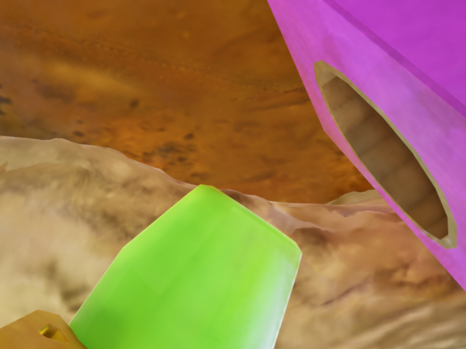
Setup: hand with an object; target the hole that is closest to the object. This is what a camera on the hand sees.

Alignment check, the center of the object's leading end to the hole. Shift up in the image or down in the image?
down
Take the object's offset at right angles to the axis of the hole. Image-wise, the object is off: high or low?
High
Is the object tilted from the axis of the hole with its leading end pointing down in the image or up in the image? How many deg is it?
up, 22 degrees
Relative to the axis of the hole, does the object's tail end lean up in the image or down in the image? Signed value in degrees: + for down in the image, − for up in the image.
+22
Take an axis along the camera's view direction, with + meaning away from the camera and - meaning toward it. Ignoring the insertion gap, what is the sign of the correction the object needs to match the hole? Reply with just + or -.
+
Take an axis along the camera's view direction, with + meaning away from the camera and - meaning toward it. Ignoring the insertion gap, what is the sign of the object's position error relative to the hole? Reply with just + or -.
-
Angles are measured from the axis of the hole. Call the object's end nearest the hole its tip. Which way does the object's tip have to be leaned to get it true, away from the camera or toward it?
Toward
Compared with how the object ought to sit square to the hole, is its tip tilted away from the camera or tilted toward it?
Away from the camera
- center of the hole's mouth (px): (379, 155)
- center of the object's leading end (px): (253, 214)
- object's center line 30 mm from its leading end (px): (167, 342)
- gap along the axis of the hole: 26.4 mm
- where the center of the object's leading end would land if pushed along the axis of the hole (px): (367, 135)
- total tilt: 22 degrees
